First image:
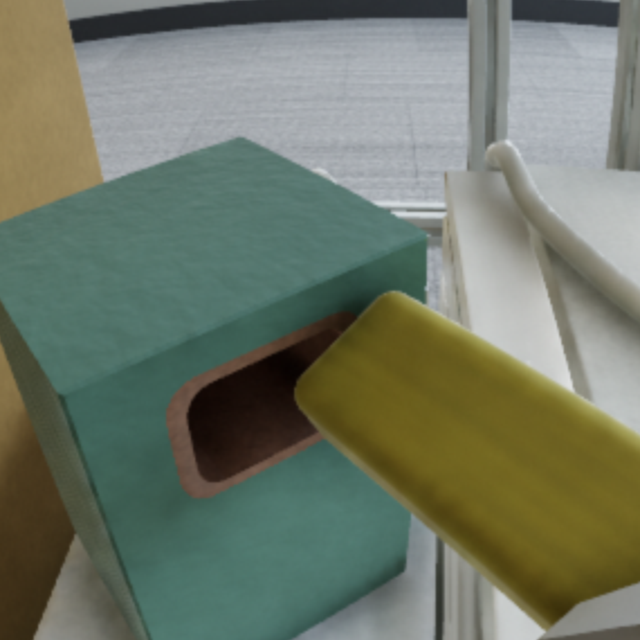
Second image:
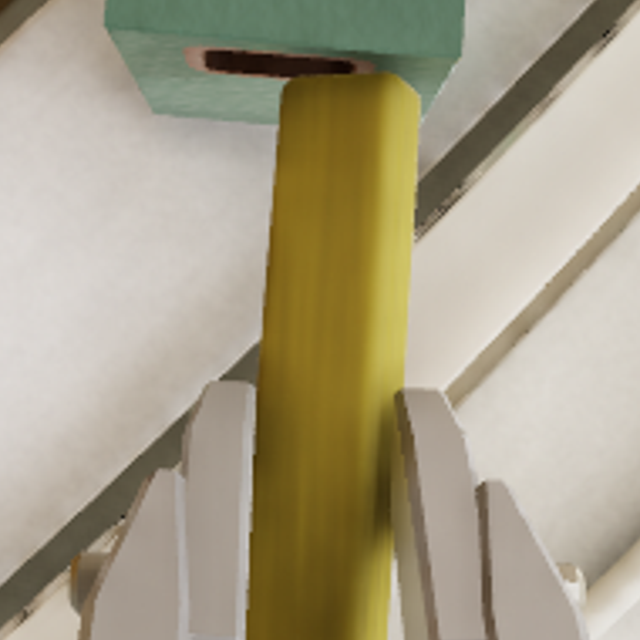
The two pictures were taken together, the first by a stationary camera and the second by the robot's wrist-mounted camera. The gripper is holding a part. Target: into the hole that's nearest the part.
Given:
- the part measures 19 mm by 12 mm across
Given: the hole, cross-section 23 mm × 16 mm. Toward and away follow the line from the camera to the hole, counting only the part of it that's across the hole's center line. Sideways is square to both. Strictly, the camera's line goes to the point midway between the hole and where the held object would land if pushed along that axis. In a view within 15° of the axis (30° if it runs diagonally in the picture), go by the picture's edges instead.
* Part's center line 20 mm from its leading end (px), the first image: (464, 437)
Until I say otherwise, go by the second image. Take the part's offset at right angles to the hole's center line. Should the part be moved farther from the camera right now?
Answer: Yes
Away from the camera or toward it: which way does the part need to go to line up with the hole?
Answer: away
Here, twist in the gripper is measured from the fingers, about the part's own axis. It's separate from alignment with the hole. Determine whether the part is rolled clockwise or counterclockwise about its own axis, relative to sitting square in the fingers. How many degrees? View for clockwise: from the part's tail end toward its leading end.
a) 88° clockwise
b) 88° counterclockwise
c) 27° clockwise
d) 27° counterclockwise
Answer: d
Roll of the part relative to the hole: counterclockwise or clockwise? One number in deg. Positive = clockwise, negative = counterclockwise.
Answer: -25
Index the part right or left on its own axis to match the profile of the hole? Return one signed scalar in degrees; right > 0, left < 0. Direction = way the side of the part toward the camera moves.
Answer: 25
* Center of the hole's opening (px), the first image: (273, 407)
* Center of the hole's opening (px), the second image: (279, 66)
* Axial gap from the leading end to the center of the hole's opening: 2.0 mm
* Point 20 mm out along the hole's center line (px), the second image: (267, 199)
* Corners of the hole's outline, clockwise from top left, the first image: (181, 396), (346, 320), (348, 416), (202, 491)
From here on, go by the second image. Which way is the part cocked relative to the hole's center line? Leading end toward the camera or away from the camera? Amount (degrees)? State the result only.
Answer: 5° away
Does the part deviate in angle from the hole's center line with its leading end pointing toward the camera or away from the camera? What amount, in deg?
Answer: 5° away
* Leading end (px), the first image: (352, 358)
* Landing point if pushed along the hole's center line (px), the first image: (343, 350)
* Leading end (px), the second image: (351, 80)
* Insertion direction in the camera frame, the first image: [-0.46, -0.52, 0.72]
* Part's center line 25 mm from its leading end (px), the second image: (340, 250)
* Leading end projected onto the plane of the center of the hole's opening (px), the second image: (352, 67)
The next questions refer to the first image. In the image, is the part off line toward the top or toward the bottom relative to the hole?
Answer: Toward the top
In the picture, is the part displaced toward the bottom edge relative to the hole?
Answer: No
